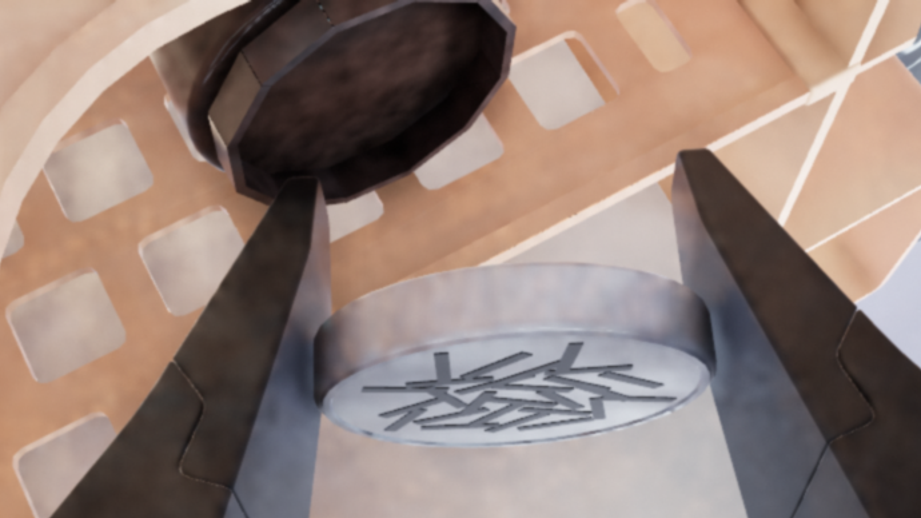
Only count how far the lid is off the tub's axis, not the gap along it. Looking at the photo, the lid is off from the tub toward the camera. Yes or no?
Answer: No

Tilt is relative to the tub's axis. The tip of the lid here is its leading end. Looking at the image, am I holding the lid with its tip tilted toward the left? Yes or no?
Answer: No

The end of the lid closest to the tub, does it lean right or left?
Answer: It leans right.
